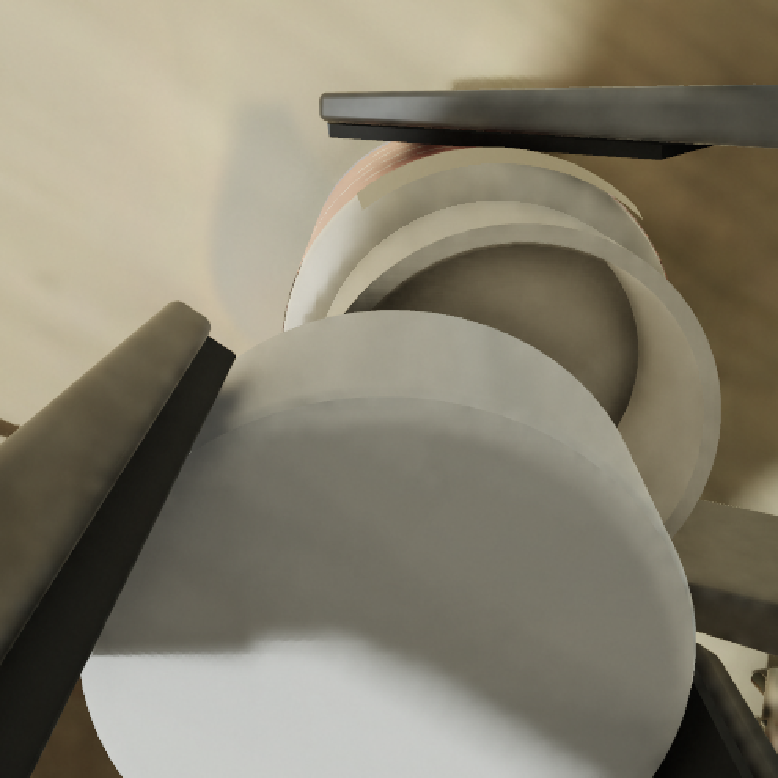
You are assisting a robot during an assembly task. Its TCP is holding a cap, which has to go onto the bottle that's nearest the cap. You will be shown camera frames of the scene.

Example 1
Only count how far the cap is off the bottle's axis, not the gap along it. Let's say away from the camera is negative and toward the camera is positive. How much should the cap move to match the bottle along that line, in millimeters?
+7 mm
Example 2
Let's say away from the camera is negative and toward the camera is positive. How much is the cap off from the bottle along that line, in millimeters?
-7 mm
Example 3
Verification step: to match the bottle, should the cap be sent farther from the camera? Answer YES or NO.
NO
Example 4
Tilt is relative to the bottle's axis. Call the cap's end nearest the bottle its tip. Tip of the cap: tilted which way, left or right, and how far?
5° to the right
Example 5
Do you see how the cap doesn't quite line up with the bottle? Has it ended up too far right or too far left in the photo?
It's ended up too far left.
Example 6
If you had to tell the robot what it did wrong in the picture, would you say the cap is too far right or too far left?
I'd say it's too far left.
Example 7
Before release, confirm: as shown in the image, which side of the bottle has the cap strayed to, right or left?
Left
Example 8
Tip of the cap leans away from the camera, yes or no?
No
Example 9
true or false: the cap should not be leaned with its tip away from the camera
false
